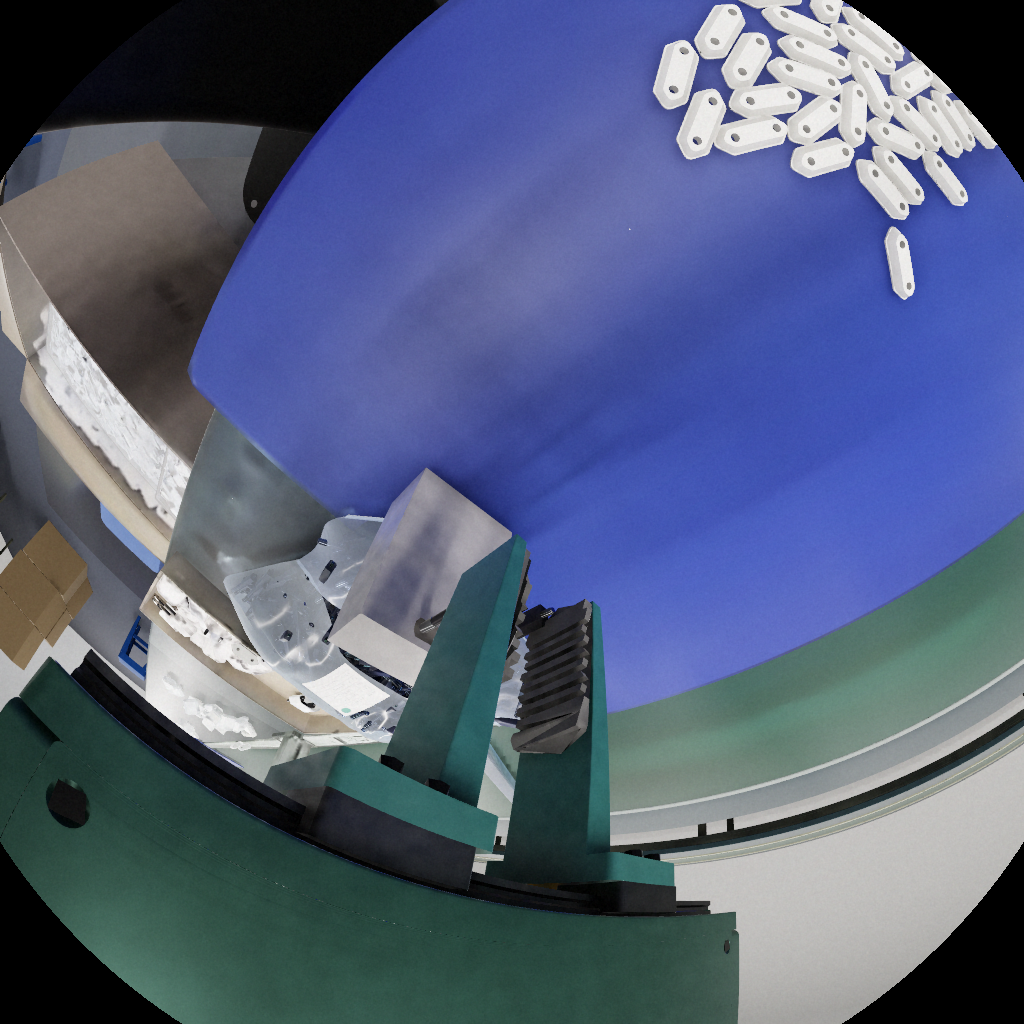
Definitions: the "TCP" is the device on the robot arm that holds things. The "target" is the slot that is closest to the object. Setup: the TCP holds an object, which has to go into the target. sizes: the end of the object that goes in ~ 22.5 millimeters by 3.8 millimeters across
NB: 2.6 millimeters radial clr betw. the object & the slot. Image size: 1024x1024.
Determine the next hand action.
Twist the object 6 deg anticlockwise, as seen from its tail end. Shift the object 3.9 mm away from the viewer. Then push it straight in.
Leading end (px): (440, 642)
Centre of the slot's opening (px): (443, 641)
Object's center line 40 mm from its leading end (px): (512, 604)
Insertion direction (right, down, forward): [-0.67, 0.51, 0.54]
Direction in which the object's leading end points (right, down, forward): [-0.68, 0.51, 0.53]
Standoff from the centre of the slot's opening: 2.8 mm
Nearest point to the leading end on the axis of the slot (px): (447, 639)
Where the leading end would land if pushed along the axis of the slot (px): (436, 644)
